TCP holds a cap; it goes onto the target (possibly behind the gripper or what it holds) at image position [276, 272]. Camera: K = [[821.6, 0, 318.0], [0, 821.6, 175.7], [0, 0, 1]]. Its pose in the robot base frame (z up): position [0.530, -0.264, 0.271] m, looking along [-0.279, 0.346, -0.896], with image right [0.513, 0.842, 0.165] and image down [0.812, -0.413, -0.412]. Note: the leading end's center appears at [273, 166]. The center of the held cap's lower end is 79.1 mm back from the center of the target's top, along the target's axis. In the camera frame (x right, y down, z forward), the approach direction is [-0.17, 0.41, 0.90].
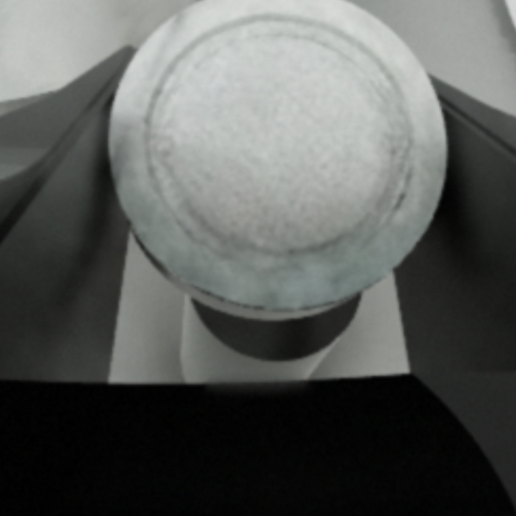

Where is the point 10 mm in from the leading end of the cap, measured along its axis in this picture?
[280, 145]
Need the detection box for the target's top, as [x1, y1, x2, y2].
[187, 191, 363, 361]
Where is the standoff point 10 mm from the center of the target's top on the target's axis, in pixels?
[282, 258]
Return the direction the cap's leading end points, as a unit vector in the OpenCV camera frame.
[-0.14, 0.25, 0.96]
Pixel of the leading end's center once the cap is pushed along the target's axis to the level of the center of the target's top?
[231, 319]
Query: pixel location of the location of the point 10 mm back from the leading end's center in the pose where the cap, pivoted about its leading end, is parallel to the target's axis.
[282, 132]
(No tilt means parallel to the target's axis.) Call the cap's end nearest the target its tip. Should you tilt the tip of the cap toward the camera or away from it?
toward
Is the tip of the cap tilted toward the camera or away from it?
away
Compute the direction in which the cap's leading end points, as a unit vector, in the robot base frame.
[-0.13, 0.11, -0.99]
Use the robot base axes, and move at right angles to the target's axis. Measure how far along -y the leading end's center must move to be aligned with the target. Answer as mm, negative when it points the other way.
-14
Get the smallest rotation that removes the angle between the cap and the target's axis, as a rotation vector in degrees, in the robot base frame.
[-6, -8, 0]
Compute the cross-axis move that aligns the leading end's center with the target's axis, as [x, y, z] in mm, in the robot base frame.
[-4.5, 14.2, 0.0]
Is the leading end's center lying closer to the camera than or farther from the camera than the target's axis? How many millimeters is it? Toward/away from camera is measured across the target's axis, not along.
13 mm closer
